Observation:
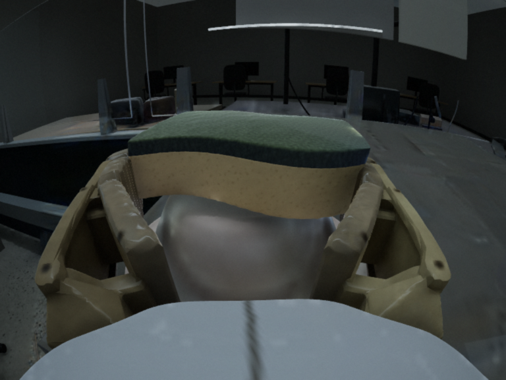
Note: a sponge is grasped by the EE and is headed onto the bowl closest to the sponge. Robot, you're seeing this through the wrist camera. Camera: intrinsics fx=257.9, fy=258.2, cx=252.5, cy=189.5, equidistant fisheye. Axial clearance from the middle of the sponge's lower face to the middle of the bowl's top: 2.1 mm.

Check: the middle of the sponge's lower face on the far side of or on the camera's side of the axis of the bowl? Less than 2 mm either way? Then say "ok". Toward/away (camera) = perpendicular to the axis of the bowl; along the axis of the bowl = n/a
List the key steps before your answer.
Lower end at (245, 177), bowl at (244, 185)
Gap along the axis ≈ 2.1 mm
Pushed straight on, it lands at (245, 181)
Its miss has a component of 4.4 px away from the camera
Scale that way ≈ 0.78 px/mm
Offset = 4.4 / 0.78 = 5.6 mm
Final answer: far side
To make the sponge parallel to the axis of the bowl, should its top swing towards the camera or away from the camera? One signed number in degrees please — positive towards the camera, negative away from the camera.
0
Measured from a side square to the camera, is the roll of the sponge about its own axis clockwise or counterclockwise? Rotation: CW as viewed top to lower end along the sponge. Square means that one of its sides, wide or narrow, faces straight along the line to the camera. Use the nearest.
clockwise
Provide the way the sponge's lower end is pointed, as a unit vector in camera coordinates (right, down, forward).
[-0.01, 0.90, 0.44]
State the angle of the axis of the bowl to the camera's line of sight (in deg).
65°
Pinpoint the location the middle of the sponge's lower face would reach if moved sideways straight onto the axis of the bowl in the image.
(244, 182)
